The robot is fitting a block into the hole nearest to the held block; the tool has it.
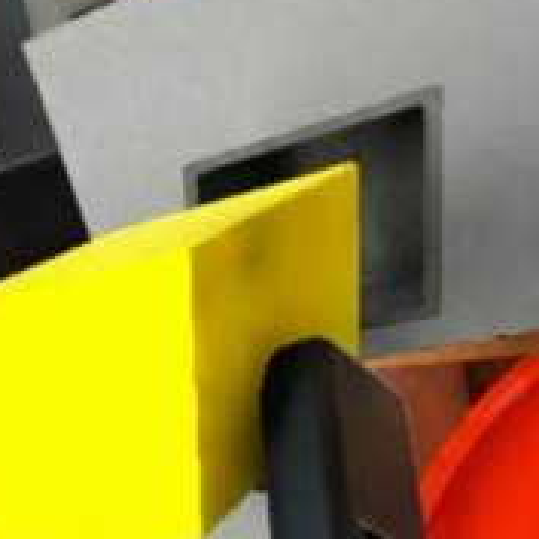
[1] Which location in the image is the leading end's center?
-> (227, 307)
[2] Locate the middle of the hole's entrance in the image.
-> (305, 237)
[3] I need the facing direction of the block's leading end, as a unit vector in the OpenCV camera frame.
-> [0.52, -0.24, 0.82]
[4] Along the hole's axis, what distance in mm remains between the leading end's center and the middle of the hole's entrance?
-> 32.8 mm
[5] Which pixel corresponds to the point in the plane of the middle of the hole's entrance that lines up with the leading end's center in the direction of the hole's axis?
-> (326, 242)
